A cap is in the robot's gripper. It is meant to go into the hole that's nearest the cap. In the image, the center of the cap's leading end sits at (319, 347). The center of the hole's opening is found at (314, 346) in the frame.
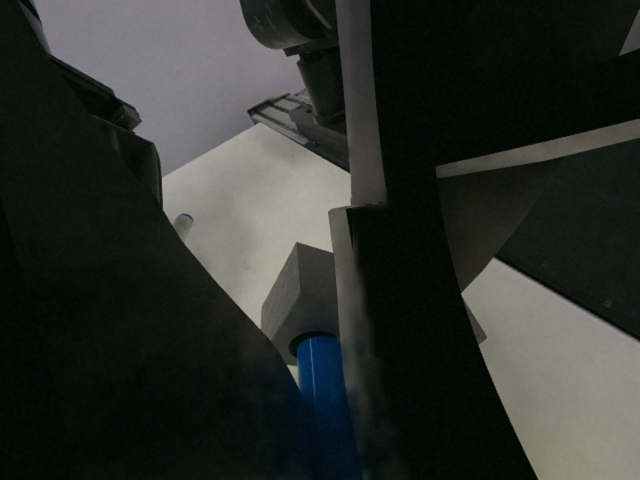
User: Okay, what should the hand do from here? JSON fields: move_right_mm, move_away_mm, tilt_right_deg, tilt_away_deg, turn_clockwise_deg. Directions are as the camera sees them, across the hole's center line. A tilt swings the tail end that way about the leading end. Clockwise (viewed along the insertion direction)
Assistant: {"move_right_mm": -1.6, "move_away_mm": 2.8, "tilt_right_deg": 2, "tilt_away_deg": -3, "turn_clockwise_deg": 0}
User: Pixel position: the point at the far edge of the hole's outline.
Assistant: (315, 360)
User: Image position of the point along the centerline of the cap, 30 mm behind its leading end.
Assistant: (329, 461)
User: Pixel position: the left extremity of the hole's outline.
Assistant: (288, 349)
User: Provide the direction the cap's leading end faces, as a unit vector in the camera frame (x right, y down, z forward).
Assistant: [-0.08, -0.66, 0.74]
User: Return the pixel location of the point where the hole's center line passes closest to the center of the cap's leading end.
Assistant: (314, 353)
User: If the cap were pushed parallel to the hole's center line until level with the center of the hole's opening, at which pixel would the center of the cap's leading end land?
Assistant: (318, 340)
